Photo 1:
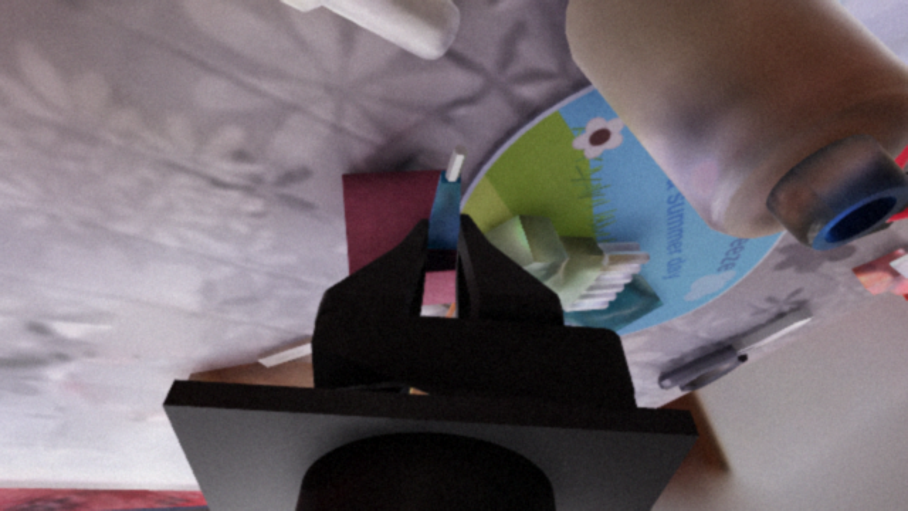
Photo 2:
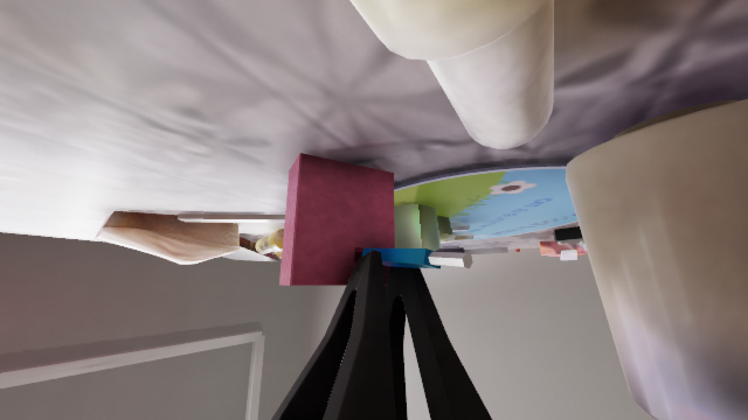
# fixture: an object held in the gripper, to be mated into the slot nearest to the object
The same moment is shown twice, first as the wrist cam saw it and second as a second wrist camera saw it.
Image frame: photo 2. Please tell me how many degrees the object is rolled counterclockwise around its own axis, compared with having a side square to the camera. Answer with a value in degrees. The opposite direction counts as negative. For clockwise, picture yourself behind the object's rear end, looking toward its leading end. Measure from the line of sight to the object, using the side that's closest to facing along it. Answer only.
-12
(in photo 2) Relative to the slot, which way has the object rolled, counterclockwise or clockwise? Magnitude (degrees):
11° clockwise
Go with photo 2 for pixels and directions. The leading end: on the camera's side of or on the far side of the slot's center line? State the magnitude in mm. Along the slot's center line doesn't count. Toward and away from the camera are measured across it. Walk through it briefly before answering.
Photo 2: leading end at (375, 257), slot at (369, 255)
Photo 1: leading end at (441, 244), slot at (434, 244)
Let g be the gap along the axis, d the offset away from photo 2's camera, and s the offset downward in photo 2
s ≈ 1.4 mm
In photo 2 it looks 2.5 mm out along the axis: 0.46 g + 0.89 d - 0.01 s = 2.5
In photo 1 it looks 2.8 mm across the axis (right is positive): 0.9 d + 0.43 s = 2.8
Solving: g = 0.7 mm, d = 2.4 mm
=> 2.4 mm to the far side
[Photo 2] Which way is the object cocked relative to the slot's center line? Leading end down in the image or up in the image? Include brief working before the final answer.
Leading end at (375, 257)
50 mm back along its center line: (458, 260)
If it were straight, that would be at (459, 243)
The difference has a component of 15.9 px down in the image
At about 3.63 px/mm, that's 15.9 / 3.63 = 4.4 mm
Its rear end leans asin(4.4 / 50) = 5° that way, so its leading end points up in the image
=> up
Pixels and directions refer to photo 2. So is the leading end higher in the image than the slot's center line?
no
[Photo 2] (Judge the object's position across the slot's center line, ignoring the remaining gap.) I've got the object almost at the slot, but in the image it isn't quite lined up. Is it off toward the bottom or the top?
bottom
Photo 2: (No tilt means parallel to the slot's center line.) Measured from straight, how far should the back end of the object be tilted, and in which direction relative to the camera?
2°, away from the camera
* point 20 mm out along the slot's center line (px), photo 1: (438, 209)
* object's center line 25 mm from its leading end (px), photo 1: (448, 204)
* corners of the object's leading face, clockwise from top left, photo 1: (424, 238), (459, 241), (459, 251), (423, 248)
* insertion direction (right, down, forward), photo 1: [-0.10, 0.61, 0.79]
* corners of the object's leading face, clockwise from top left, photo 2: (363, 248), (390, 255), (387, 266), (361, 259)
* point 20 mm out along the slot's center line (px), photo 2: (394, 250)
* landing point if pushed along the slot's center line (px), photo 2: (375, 257)
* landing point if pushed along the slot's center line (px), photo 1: (441, 246)
